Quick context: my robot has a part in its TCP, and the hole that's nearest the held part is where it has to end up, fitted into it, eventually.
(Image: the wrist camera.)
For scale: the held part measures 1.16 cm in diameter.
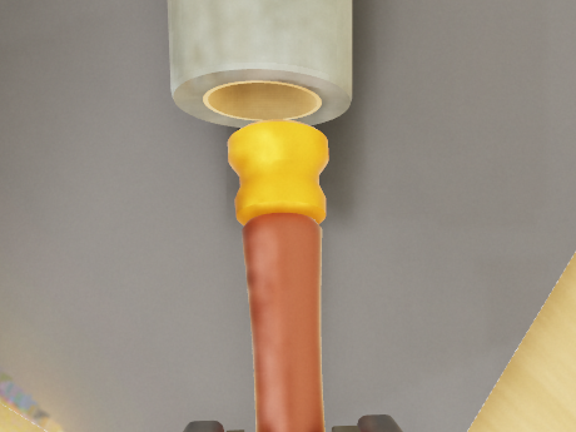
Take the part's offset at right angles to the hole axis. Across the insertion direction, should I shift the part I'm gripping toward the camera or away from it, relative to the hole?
I should shift it away from the camera.
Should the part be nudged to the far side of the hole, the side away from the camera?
Yes
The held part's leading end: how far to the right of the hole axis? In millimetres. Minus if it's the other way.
1.7
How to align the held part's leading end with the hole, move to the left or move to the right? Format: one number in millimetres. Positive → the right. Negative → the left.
-1.7
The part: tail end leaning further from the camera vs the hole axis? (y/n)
No
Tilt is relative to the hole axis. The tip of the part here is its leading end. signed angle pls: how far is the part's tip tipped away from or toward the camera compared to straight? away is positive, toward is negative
+7.9°
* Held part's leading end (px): (277,139)
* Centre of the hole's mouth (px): (262,102)
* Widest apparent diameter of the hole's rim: 109 px
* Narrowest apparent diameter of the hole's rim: 37 px
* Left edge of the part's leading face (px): (227,139)
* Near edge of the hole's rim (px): (261,82)
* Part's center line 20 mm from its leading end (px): (285,314)
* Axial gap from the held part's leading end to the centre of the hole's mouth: 6.4 mm
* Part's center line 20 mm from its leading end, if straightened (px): (280,317)
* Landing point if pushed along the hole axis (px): (276,78)
